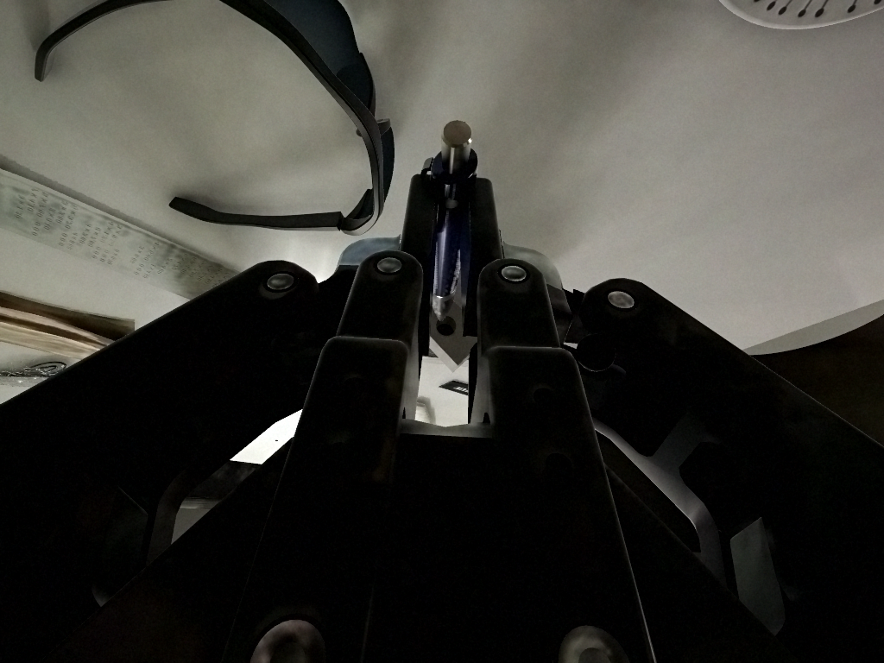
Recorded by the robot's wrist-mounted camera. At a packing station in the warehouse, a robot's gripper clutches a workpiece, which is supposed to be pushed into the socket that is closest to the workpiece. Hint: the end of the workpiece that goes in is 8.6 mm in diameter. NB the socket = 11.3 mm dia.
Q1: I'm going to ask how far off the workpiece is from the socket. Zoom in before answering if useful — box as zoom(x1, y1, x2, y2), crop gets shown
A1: zoom(380, 260, 480, 360)
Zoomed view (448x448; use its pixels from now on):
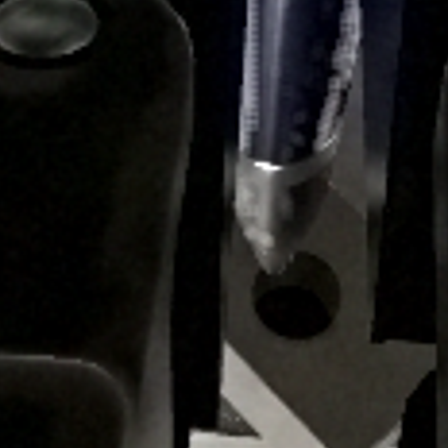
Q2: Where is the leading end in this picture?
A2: [271, 266]
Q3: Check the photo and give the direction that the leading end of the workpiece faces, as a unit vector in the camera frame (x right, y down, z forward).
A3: [-0.03, 0.24, 0.97]
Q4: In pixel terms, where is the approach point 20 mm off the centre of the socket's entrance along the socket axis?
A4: [304, 261]
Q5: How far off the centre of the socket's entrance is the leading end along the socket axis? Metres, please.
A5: Unclear when looking along the axis: probably 0.0060 to 0.0320 m. A side view would help.
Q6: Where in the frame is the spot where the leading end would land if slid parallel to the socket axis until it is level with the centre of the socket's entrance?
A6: [267, 292]
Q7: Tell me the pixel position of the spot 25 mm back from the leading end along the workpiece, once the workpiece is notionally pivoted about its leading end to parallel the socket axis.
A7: [279, 217]
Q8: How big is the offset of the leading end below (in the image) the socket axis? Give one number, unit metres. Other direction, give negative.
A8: -0.0003
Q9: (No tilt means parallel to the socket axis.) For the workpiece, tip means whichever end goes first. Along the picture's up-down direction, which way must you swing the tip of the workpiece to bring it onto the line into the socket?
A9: Upward
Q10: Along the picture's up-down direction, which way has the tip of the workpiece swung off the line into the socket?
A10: Downward
